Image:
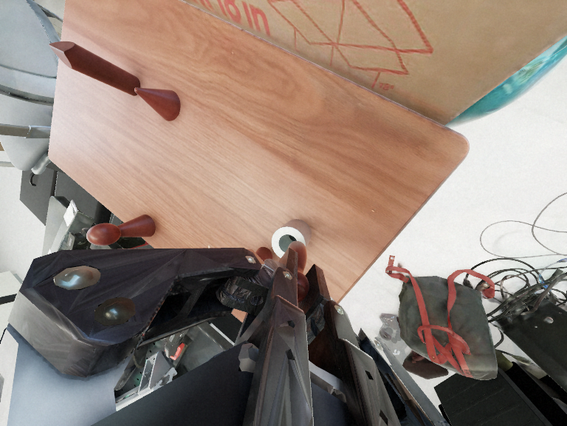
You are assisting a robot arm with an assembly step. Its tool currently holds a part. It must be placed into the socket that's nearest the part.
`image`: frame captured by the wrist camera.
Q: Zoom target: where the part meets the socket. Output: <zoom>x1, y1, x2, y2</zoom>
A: <zoom>260, 180, 360, 280</zoom>
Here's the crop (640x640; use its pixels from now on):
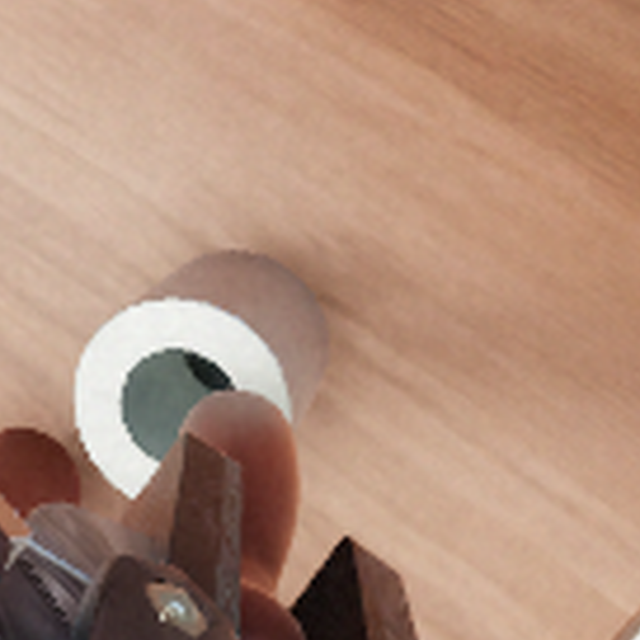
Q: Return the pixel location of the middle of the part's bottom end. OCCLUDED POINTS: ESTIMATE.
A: [236, 442]
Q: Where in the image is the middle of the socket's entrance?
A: [179, 409]
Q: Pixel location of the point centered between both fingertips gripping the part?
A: [242, 565]
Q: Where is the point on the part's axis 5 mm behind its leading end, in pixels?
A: [235, 454]
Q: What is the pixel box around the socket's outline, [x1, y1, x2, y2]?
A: [119, 348, 240, 469]
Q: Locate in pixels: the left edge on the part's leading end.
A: [179, 440]
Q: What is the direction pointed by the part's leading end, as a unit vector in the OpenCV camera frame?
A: [0.10, -0.15, 0.98]
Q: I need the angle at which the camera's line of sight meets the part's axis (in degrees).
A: 21 degrees
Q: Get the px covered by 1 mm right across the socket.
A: 6.0
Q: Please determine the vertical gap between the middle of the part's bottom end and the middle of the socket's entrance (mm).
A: 3.8 mm
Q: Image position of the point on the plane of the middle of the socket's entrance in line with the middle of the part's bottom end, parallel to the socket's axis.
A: [241, 433]
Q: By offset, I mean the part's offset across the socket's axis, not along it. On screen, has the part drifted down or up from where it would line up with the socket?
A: Down
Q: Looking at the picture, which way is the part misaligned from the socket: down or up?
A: Down
